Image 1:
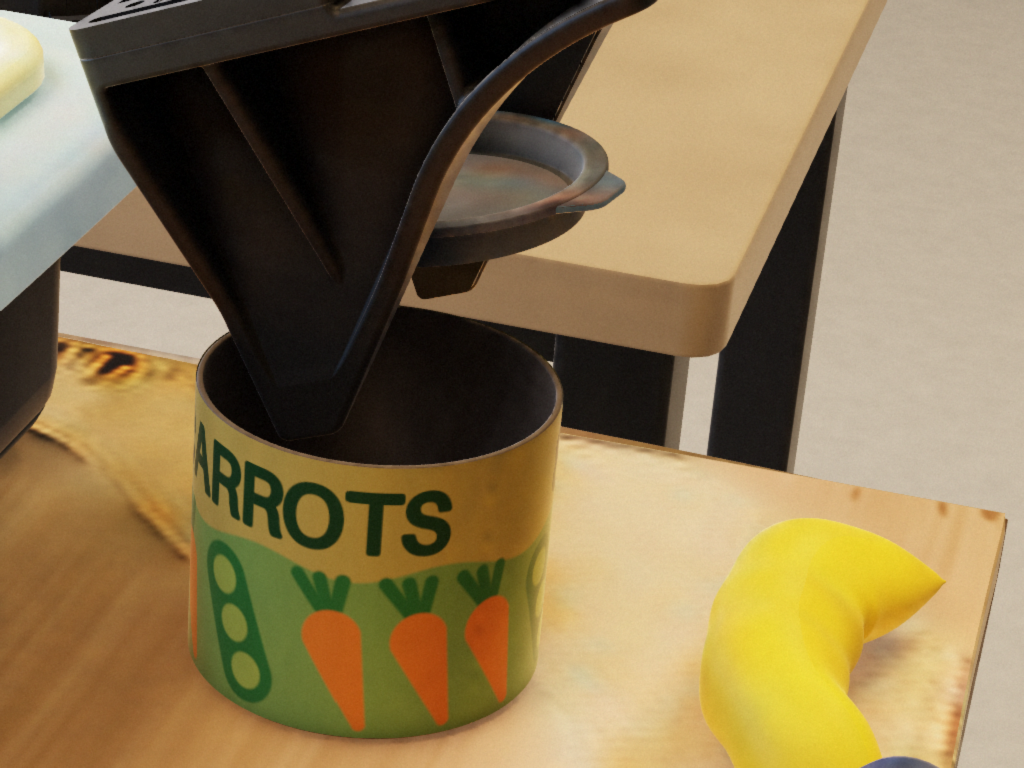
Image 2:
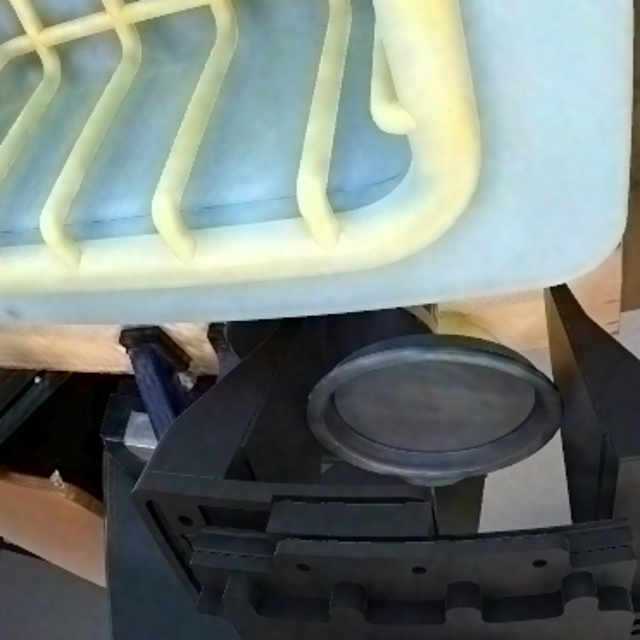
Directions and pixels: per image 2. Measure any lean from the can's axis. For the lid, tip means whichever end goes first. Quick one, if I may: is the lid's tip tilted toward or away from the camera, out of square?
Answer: Away
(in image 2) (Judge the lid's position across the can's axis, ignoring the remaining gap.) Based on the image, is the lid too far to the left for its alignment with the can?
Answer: No
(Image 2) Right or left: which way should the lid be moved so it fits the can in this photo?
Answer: left
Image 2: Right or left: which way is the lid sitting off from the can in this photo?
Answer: right
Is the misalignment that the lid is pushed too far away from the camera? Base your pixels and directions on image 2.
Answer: No
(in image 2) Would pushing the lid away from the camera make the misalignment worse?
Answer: No
